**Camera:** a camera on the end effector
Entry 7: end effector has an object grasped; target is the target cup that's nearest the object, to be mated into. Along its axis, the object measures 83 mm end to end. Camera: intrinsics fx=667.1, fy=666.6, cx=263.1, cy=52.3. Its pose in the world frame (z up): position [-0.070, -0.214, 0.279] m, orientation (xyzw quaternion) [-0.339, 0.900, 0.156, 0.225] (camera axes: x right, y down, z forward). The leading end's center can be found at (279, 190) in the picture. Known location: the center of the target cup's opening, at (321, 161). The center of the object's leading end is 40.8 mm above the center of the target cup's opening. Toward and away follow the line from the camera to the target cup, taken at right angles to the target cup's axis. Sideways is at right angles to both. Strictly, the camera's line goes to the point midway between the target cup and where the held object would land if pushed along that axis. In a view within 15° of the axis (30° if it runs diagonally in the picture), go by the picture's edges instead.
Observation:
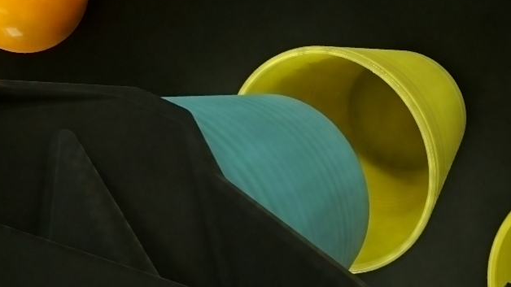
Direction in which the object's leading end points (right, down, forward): [0.52, -0.11, 0.85]
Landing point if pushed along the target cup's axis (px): (340, 153)
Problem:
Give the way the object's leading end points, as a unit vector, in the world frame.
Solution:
[-0.01, 0.01, -1.00]
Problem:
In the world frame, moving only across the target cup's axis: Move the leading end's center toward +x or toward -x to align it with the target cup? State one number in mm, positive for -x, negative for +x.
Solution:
-3
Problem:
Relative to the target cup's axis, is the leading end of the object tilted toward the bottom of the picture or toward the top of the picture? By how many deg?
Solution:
Down, 0.9°
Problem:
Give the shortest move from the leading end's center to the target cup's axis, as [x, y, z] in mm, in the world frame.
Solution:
[2.7, 7.2, 0.0]
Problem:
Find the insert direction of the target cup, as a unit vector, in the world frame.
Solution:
[0.00, 0.00, -1.00]
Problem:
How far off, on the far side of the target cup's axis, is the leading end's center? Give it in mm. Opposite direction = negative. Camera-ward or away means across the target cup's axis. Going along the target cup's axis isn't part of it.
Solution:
-8
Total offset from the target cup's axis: 8 mm
